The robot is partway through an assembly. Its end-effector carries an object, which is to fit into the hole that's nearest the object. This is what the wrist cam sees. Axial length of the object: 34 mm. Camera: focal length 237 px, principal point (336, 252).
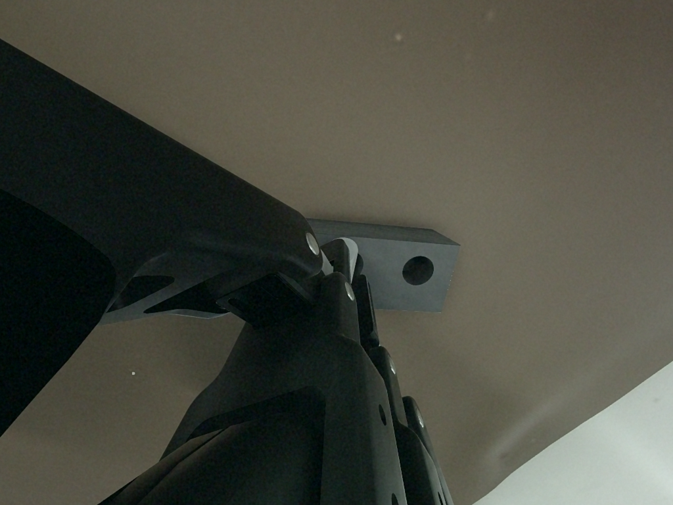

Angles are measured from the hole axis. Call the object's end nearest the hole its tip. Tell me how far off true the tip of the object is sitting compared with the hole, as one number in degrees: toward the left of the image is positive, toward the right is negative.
-15°
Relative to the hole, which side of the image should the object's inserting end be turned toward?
Left
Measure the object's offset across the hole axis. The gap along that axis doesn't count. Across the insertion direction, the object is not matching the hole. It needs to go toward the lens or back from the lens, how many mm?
Back from the lens, 10.4 mm.
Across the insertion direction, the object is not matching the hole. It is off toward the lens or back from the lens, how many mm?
Toward the lens, 10.4 mm.
